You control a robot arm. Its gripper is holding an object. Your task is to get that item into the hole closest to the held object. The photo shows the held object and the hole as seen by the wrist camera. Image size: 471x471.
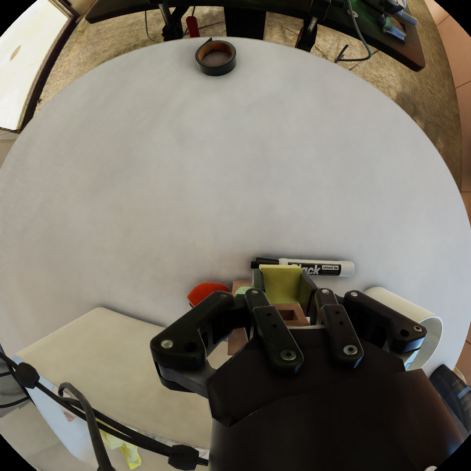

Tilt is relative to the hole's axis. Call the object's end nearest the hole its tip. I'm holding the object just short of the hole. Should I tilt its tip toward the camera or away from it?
Away from the camera.
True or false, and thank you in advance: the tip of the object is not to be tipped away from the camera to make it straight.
False
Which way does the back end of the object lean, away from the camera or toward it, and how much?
Away from the camera, 7 degrees.
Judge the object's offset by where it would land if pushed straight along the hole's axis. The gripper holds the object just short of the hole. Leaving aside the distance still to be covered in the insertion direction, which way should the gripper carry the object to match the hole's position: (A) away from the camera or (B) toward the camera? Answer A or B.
B
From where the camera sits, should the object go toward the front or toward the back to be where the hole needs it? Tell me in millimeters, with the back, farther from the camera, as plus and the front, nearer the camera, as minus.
-5.7 mm
